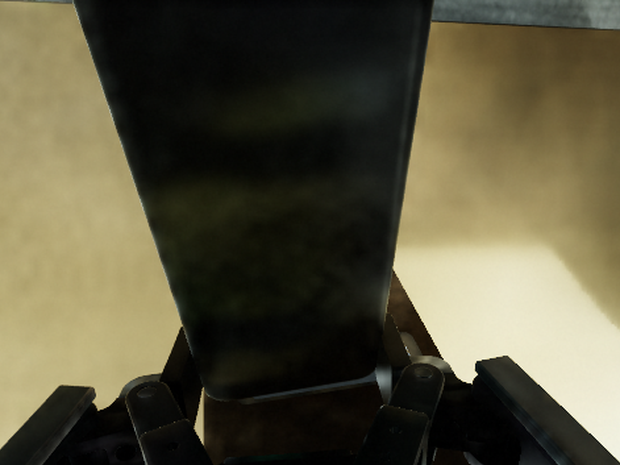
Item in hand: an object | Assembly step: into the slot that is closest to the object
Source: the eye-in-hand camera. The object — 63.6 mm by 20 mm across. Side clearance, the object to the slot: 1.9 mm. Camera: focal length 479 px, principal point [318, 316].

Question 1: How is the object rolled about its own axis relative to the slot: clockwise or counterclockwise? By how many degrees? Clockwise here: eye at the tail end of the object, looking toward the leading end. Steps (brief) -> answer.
Across its leading end, its midline runs from [218, 381] to [359, 359]
Matched to the slot, that would run from [218, 382] to [359, 359]
So it's rolled about 1° clockwise
=> 1 degree clockwise
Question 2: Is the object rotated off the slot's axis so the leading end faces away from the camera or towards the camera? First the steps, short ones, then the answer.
If it were straight, the object would be seen about 44° from end-on
It's seen about 31° from end-on
Its tail end leans 44 - 31 = 13° towards the camera, so its leading end points away from the camera
=> Away
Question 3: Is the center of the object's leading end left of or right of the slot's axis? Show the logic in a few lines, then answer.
Leading end at [289, 370], slot at [330, 365]
Gap along the axis ≈ 6.8 mm
Pushed straight in, it lands at [290, 382]
Its miss has a component of 39.9 px left
Scale that way ≈ 2.51 px/mm
Offset = 39.9 / 2.51 = 15.9 mm
=> Left
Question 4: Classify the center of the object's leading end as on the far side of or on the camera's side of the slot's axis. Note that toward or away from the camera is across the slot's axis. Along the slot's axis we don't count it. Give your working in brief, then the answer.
Leading end at [289, 370], slot at [330, 365]
Gap along the axis ≈ 6.8 mm
Pushed straight in, it lands at [290, 382]
Its miss has a component of 15.6 px towards the camera
Scale that way ≈ 1.82 px/mm
Offset = 15.6 / 1.82 = 8.6 mm
=> Camera's side
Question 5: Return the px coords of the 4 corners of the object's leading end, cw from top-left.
[217, 361], [354, 340], [365, 381], [219, 404]
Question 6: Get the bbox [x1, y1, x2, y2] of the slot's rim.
[245, 335, 419, 400]
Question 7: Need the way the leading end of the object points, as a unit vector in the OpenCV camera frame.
[0.00, 0.61, 0.79]
